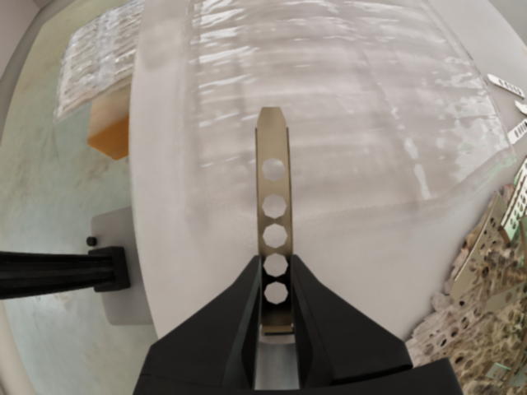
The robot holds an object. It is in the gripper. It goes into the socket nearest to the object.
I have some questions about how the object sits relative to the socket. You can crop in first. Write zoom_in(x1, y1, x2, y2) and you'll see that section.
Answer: zoom_in(180, 200, 360, 380)
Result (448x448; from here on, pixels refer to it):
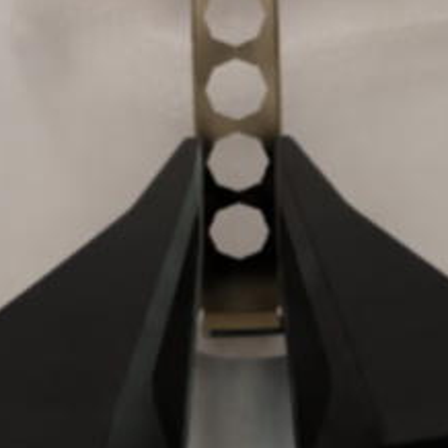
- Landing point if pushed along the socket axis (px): x=241, y=333

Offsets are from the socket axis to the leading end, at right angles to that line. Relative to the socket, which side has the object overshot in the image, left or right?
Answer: Left

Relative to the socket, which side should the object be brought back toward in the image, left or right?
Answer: Right
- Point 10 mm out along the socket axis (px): x=253, y=283

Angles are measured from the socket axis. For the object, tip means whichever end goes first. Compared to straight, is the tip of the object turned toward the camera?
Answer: No

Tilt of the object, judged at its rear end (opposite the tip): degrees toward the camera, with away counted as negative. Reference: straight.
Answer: 8°
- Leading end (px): x=240, y=320

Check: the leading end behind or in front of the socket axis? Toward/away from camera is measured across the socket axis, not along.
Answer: In front

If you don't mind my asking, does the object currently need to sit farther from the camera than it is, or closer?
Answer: farther

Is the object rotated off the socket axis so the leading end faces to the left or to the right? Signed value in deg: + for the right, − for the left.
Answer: -1

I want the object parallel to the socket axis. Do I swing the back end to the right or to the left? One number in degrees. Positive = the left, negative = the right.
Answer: 1
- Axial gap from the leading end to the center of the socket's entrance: 3 mm
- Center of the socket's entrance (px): x=254, y=325
